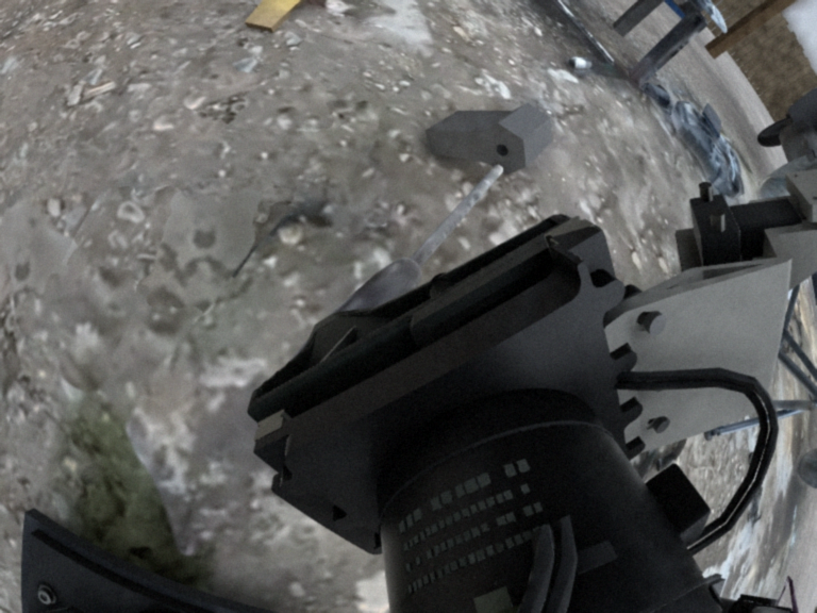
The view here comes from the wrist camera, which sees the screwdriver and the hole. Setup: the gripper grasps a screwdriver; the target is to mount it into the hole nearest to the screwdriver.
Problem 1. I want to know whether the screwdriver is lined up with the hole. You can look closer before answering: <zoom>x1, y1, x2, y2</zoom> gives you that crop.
<zoom>440, 100, 550, 210</zoom>
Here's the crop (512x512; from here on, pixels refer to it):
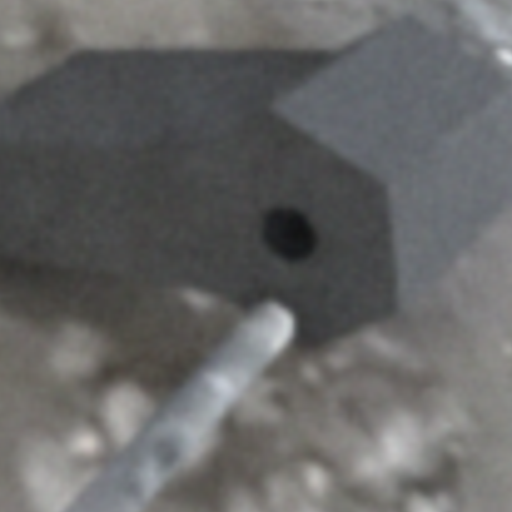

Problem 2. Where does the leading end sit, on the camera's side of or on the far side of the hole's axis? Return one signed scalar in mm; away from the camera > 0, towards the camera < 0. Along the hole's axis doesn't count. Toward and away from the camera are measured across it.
8.6

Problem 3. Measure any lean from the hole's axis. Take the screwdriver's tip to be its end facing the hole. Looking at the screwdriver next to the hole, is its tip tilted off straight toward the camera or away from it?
Its tip is tilted off away from the camera.

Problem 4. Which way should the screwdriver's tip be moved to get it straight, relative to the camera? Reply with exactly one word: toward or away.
toward

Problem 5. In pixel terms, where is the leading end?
(272, 323)

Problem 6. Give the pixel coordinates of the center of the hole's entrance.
(288, 234)

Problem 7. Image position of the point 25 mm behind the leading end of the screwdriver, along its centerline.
(216, 382)

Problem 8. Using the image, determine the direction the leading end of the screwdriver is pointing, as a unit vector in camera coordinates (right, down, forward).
[0.54, -0.66, 0.53]

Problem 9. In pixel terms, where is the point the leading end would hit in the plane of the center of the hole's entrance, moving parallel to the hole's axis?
(297, 300)

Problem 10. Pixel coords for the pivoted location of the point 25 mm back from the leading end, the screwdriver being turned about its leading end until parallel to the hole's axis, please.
(200, 387)
